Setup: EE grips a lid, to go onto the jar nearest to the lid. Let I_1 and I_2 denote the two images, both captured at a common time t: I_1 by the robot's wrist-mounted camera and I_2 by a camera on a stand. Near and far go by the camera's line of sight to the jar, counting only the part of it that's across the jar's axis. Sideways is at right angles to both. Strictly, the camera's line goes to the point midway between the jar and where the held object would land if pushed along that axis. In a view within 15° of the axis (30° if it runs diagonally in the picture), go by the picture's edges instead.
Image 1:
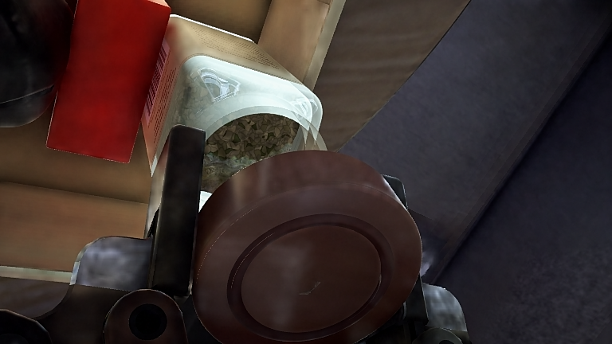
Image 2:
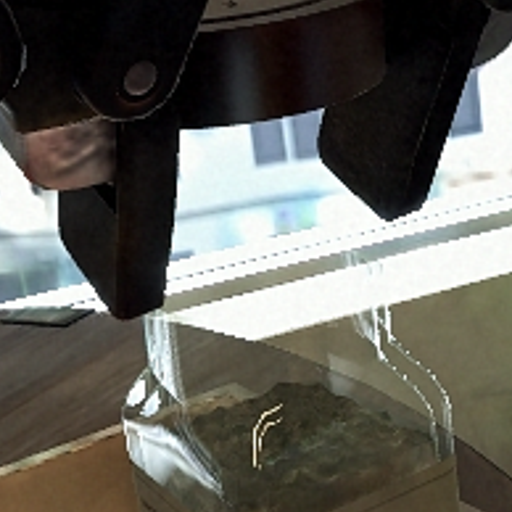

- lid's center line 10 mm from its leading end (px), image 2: (228, 20)
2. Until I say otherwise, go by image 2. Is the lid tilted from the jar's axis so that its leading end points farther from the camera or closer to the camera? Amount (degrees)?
farther, 8°
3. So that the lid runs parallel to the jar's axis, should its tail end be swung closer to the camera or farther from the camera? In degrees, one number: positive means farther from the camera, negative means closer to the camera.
8
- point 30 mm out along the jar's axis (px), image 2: (231, 90)
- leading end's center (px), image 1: (298, 241)
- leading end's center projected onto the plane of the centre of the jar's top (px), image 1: (261, 179)
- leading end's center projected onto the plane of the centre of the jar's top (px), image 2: (263, 279)
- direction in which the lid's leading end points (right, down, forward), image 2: [0.14, 0.92, 0.37]
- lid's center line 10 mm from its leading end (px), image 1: (309, 274)
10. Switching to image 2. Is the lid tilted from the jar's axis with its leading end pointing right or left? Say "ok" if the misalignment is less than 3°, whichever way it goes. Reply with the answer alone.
ok
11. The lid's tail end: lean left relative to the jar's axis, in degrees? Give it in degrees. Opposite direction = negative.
-1
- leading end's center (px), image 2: (236, 87)
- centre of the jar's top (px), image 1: (258, 178)
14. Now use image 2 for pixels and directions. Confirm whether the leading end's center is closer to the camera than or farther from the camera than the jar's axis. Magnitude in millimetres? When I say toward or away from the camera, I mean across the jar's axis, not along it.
farther, 0.2 mm
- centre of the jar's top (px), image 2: (259, 280)
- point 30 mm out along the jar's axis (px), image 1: (295, 239)
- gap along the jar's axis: 30.3 mm
